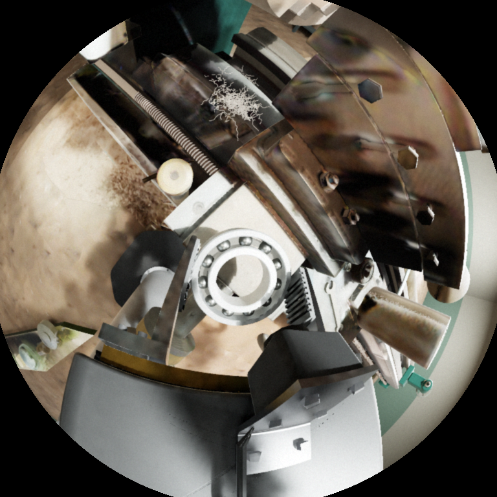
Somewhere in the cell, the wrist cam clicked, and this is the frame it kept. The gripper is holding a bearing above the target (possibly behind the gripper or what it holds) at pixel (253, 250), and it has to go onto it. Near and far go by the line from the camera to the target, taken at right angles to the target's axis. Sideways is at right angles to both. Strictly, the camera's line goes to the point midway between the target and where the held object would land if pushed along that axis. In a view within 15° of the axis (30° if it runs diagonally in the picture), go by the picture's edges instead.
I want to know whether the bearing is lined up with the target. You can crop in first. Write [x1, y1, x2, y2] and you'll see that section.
[80, 100, 360, 380]
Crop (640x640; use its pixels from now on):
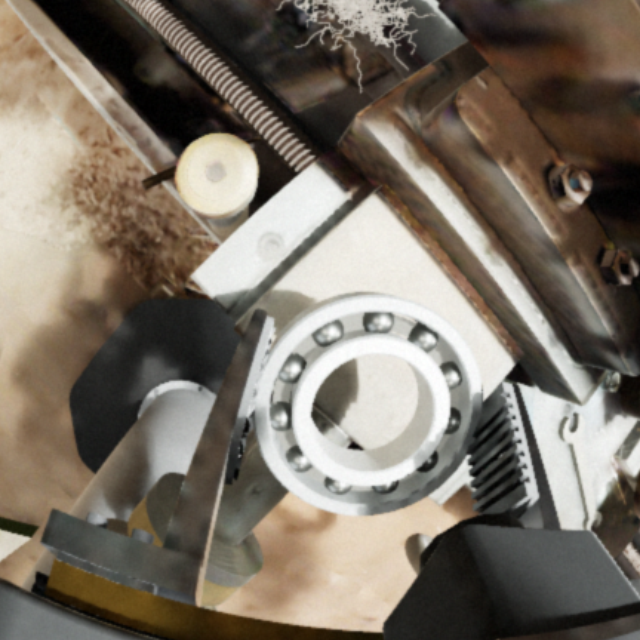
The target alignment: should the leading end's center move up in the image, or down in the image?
up
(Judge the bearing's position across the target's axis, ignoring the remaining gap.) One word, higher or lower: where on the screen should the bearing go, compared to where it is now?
higher
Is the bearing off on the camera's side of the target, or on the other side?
the camera's side
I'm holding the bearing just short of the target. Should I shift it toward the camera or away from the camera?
I should shift it away from the camera.
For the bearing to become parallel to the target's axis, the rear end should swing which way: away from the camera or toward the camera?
away
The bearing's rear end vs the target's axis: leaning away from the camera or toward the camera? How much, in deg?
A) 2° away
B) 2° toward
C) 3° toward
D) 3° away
C
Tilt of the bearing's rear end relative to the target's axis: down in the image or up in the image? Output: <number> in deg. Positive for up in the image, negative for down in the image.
-5
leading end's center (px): (364, 398)
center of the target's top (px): (397, 343)
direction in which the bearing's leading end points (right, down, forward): [-0.23, -0.17, 0.96]
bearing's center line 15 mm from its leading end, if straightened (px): (378, 411)
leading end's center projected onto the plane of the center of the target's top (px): (331, 368)
